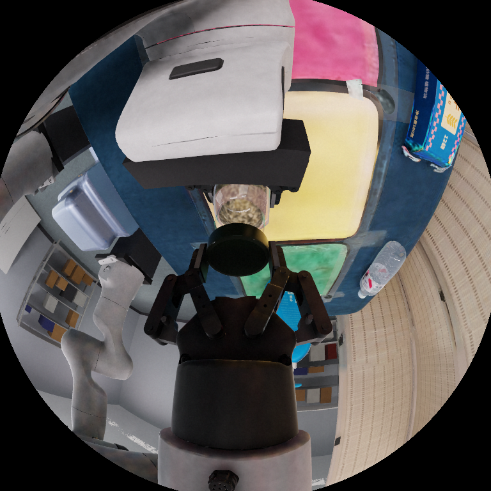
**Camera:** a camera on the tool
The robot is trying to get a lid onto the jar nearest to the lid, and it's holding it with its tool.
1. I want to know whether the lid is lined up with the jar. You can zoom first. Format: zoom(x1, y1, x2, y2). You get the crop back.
zoom(190, 190, 290, 290)
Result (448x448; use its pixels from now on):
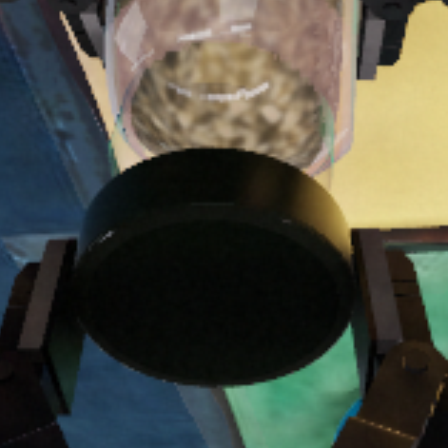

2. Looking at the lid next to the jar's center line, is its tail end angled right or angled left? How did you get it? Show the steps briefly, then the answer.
Leading end at [214, 251]
10 mm back along its center line: [213, 282]
If it were straight, that would be at [209, 284]
The difference has a component of 4.0 px right
At about 4.34 px/mm, that's 4.0 / 4.34 = 0.9 mm
Its tail end leans asin(0.9 / 10) = 5° that way, so its leading end points left
Answer: Right

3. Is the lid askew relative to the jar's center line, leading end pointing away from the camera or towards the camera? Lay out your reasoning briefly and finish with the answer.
Leading end at [214, 251]
10 mm back along its center line: [213, 282]
If it were straight, that would be at [209, 284]
The difference has a component of 2.0 px towards the camera
At about 2.62 px/mm, that's 2.0 / 2.62 = 0.8 mm
Its tail end leans asin(0.8 / 10) = 5° that way, so its leading end points away from the camera
Answer: Away

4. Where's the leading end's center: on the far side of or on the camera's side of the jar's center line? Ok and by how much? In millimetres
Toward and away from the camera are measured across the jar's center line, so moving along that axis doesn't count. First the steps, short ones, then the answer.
Leading end at [214, 251], jar at [223, 144]
Gap along the axis ≈ 38.3 mm
Pushed straight on, it lands at [232, 144]
Its miss has a component of 1.4 px towards the camera
Scale that way ≈ 2.7 px/mm
Offset = 1.4 / 2.7 = 0.5 mm
Answer: Camera's side, 0.5 mm
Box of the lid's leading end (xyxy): [79, 145, 350, 334]
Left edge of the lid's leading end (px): [79, 238]
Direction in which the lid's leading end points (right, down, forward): [-0.01, -0.72, 0.69]
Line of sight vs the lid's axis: 46°
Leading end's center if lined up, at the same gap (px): [204, 251]
